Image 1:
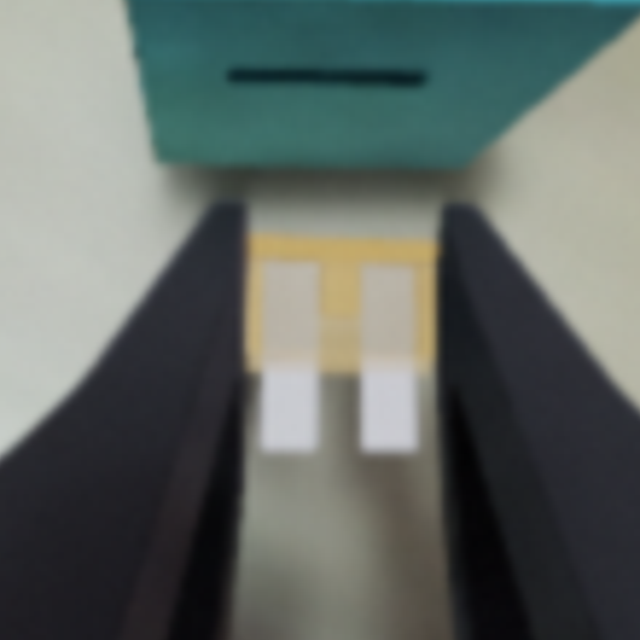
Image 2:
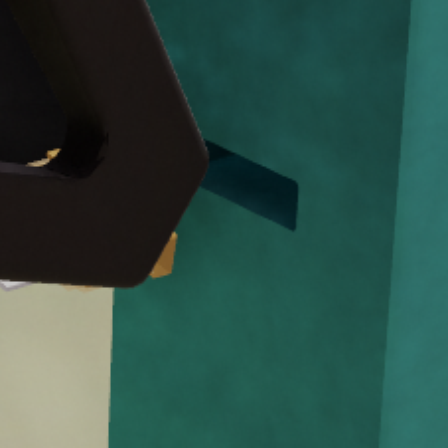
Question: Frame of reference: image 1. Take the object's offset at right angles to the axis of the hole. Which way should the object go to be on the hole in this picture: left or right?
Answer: left
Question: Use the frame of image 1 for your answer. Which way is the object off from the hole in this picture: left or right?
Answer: right
